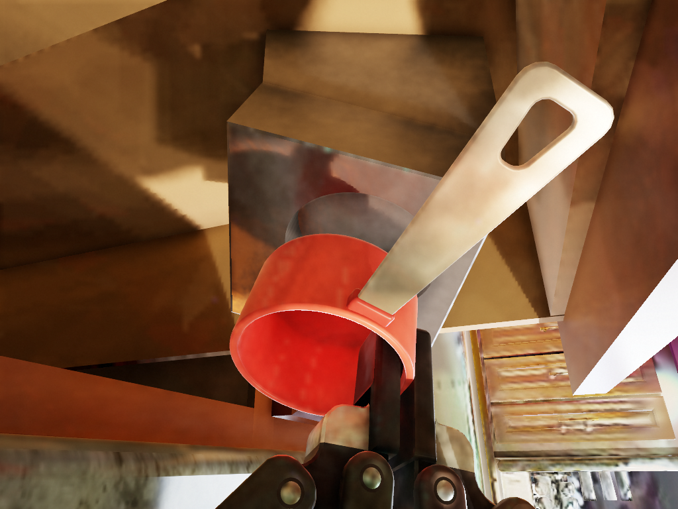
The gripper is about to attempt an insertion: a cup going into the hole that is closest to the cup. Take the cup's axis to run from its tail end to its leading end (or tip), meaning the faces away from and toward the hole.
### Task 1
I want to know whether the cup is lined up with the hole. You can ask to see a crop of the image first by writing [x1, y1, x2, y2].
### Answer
[190, 90, 520, 420]
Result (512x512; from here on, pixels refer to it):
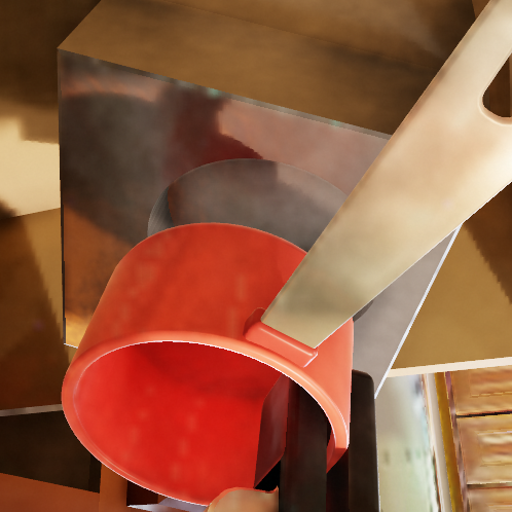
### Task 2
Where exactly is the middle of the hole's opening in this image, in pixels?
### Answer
[262, 259]
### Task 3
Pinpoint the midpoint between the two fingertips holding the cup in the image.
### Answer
[316, 384]
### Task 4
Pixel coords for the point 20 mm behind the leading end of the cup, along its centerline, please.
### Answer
[212, 384]
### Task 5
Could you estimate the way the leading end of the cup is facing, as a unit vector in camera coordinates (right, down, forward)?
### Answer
[0.17, -0.66, 0.73]
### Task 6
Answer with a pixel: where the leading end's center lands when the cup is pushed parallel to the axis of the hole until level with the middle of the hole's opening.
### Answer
[253, 242]
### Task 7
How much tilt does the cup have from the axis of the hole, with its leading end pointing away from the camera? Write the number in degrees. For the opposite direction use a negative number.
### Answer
1
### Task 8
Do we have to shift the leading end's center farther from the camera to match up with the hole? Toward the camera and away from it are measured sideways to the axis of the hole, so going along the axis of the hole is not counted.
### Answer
Yes
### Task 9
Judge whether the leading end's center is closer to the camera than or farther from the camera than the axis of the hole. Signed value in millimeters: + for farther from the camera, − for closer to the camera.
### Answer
-4.3
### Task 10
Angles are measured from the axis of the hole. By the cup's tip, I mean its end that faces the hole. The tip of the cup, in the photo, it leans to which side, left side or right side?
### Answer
left
